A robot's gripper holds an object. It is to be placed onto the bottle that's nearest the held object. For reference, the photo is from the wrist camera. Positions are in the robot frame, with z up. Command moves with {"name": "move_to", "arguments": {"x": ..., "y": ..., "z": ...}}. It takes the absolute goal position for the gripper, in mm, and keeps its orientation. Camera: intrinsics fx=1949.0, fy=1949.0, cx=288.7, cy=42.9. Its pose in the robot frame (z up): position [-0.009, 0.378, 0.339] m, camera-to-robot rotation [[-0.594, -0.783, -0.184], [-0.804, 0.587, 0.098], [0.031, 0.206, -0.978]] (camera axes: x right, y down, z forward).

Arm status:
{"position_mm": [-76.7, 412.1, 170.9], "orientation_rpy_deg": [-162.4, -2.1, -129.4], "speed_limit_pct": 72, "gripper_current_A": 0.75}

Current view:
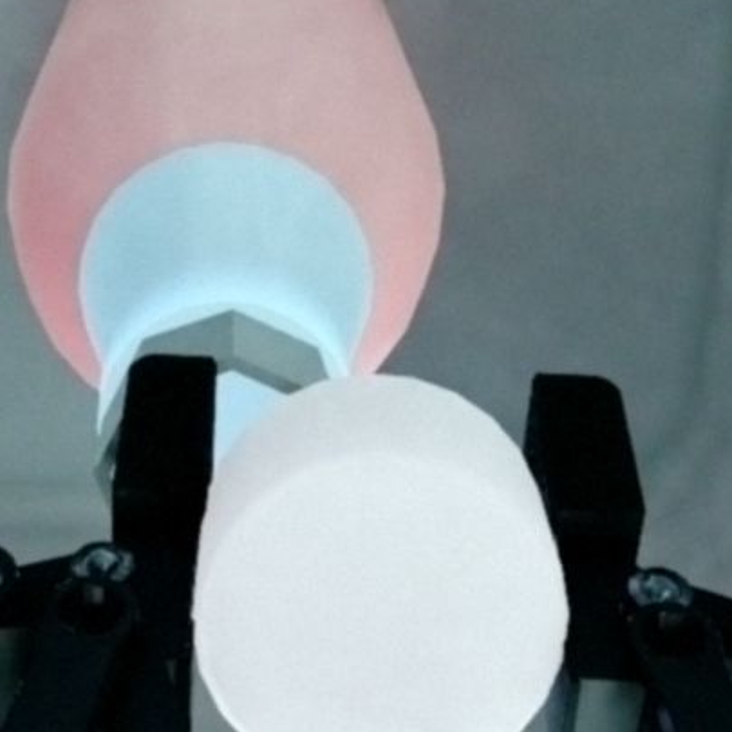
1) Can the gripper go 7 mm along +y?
{"name": "move_to", "arguments": {"x": -76.7, "y": 419.1, "z": 170.9}}

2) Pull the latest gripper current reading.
0.75 A

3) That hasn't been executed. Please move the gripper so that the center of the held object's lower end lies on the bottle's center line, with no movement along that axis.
{"name": "move_to", "arguments": {"x": -70.1, "y": 423.2, "z": 170.9}}
